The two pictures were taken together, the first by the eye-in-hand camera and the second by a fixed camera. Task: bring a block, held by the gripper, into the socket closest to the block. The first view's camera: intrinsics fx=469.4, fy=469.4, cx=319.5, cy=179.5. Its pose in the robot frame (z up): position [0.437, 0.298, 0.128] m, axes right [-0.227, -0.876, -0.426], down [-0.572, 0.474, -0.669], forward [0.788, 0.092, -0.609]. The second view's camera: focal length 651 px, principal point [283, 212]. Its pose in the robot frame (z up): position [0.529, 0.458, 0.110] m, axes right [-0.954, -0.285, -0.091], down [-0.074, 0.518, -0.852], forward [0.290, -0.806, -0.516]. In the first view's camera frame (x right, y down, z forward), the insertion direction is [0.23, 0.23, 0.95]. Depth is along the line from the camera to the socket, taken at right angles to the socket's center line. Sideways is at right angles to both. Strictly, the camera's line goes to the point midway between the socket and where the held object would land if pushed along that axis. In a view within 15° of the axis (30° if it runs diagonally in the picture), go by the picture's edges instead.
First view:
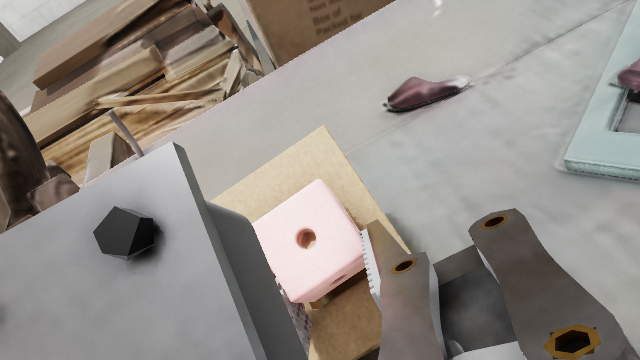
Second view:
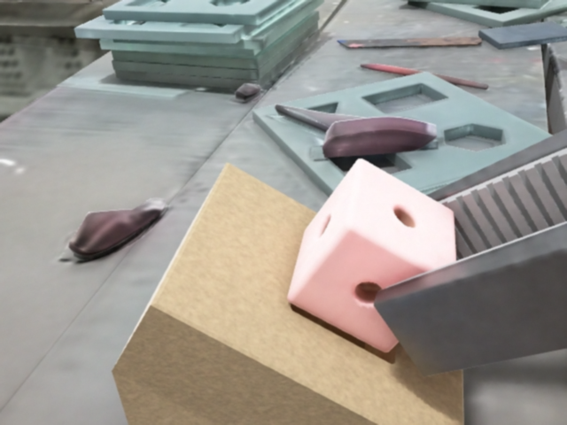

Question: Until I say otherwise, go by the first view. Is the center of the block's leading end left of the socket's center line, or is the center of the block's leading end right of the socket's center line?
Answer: Left
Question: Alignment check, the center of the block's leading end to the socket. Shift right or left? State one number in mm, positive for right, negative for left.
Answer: 1
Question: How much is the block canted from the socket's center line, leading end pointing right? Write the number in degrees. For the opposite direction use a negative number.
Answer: -1
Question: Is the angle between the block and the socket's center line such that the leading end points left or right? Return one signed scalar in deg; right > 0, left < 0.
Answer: -1
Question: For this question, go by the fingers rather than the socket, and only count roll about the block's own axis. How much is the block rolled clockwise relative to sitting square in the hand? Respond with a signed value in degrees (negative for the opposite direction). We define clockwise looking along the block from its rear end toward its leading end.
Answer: -8
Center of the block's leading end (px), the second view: [342, 289]
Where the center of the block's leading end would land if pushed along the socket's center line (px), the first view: [324, 247]
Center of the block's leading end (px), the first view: [324, 247]
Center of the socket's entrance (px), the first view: [326, 254]
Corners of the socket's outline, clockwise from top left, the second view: [310, 234], [401, 285], [394, 365], [289, 309]
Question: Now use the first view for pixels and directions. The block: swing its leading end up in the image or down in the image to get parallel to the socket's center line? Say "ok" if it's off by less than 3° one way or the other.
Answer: ok
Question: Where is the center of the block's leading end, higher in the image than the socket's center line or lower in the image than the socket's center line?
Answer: Higher
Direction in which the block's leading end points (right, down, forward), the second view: [-0.46, 0.67, 0.58]
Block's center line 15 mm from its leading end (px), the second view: [373, 254]
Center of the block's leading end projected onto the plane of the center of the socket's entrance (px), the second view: [342, 290]
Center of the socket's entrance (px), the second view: [350, 296]
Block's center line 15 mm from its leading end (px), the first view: [315, 243]
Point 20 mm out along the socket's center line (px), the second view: [392, 249]
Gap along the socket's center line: 0 mm
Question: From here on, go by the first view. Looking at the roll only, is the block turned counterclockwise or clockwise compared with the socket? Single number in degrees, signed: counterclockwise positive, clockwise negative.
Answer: 1
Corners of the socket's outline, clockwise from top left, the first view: [274, 242], [339, 199], [382, 266], [313, 311]
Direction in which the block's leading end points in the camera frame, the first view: [0.21, 0.24, 0.95]
